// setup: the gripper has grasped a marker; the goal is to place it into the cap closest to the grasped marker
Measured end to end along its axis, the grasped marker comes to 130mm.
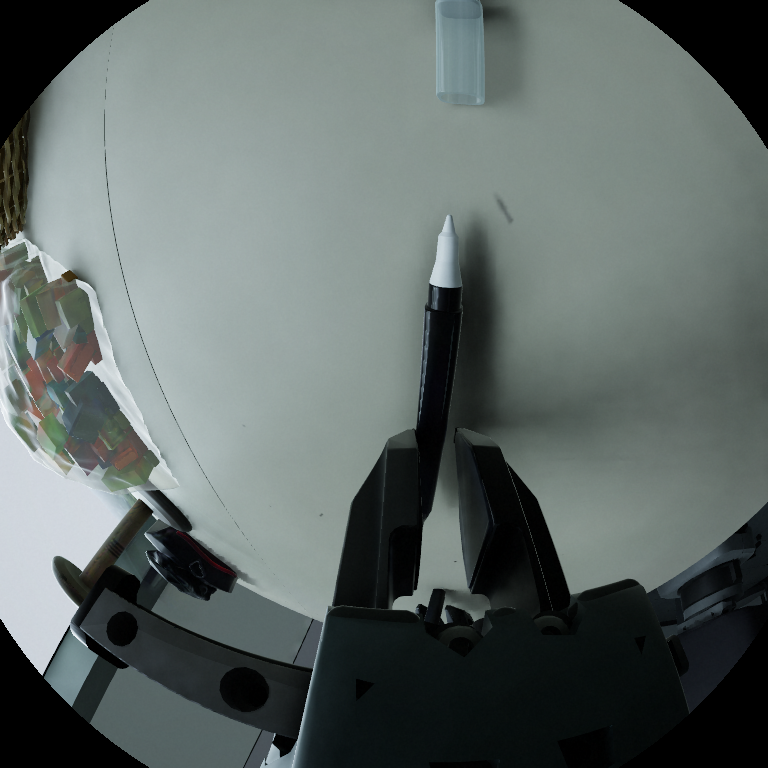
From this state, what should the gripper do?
Swing the marker's tail end 4 degrees away from the camera, pivoting on its leading end. Shift the marker 1.5 mm right. Then slide it straight in.
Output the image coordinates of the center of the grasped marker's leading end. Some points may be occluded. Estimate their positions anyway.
(449, 213)
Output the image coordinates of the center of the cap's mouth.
(460, 98)
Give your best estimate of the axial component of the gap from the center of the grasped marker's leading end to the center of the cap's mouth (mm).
28.7
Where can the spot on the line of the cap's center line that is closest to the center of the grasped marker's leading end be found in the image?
(456, 214)
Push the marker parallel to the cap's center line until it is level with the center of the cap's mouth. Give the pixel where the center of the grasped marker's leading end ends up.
(453, 98)
